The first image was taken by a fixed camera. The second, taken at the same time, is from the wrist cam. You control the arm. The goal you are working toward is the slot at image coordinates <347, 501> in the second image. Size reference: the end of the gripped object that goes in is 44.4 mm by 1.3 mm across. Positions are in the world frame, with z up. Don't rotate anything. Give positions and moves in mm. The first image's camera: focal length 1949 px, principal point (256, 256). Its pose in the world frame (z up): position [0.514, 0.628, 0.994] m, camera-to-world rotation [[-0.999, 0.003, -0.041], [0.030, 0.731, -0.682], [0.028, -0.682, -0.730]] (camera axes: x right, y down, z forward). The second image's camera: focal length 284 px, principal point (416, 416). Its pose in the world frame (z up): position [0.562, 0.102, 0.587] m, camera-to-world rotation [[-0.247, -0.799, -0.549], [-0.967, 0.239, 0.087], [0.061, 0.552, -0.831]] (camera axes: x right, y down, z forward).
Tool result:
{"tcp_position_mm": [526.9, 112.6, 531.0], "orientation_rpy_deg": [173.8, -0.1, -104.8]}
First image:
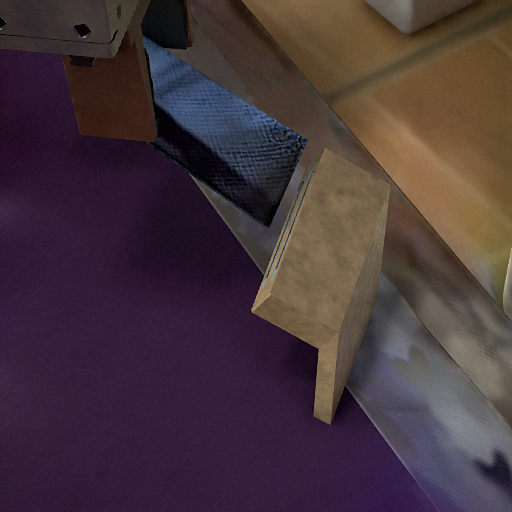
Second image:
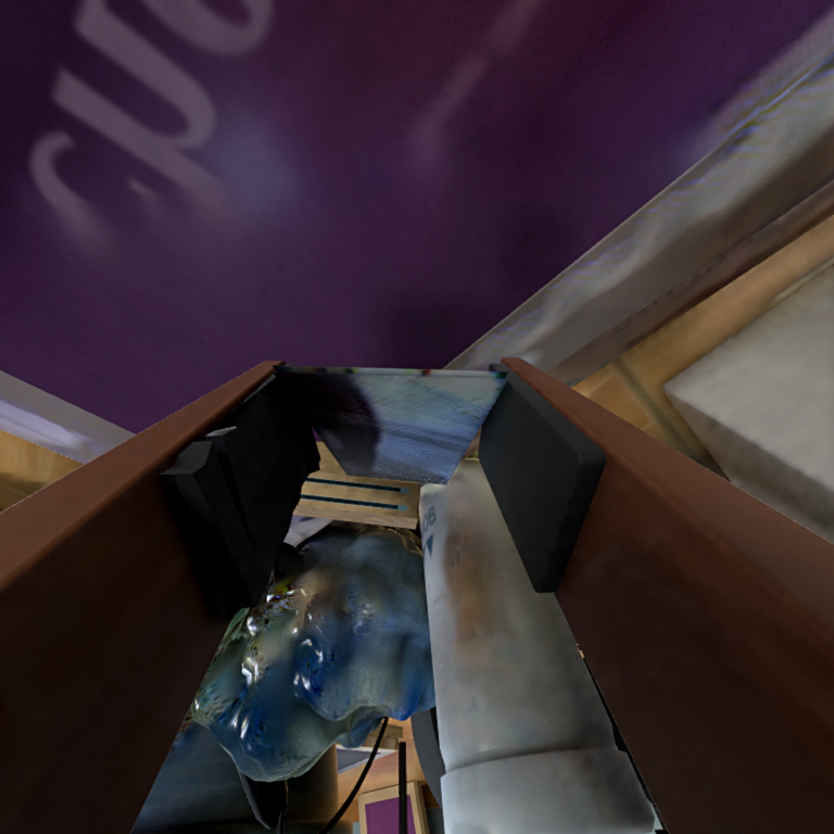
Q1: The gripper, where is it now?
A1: [526.9, 112.6, 531.0]

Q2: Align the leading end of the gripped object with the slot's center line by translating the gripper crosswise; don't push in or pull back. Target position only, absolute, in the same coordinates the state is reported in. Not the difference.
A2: [529.2, 134.8, 538.2]

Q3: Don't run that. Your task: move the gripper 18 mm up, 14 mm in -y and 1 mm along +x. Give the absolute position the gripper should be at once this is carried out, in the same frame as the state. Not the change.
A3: [527.9, 98.6, 549.0]
